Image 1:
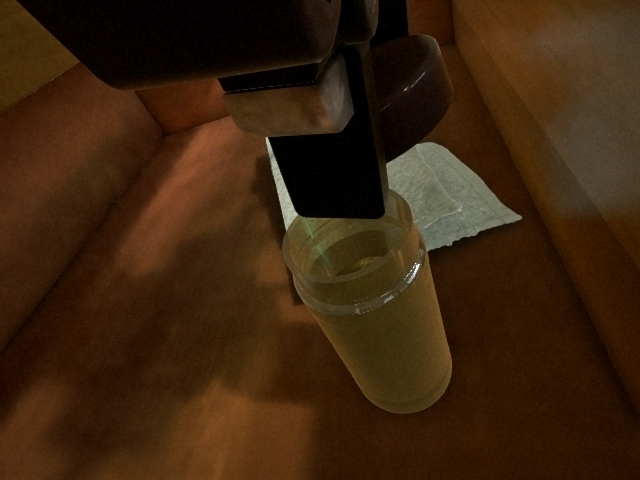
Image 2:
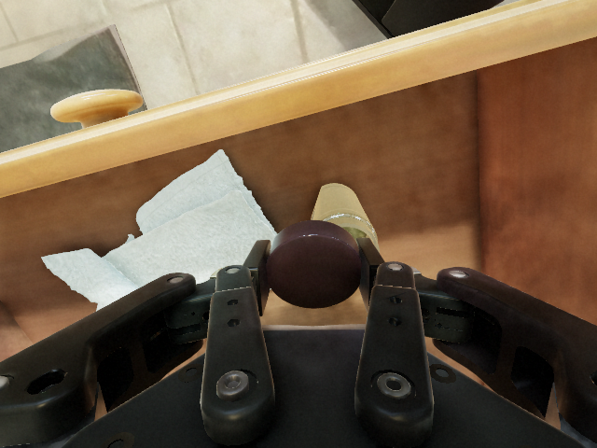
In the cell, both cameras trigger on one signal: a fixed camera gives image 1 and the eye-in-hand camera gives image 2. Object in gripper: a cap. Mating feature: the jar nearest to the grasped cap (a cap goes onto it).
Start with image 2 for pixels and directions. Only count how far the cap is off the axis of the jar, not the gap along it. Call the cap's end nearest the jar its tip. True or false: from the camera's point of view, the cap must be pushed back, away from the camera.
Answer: True
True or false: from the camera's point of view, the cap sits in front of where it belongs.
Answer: True
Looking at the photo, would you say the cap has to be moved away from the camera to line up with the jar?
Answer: Yes
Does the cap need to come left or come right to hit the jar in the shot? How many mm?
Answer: Right, 16.2 mm
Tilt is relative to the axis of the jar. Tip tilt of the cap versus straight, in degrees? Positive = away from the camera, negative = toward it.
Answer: -11°
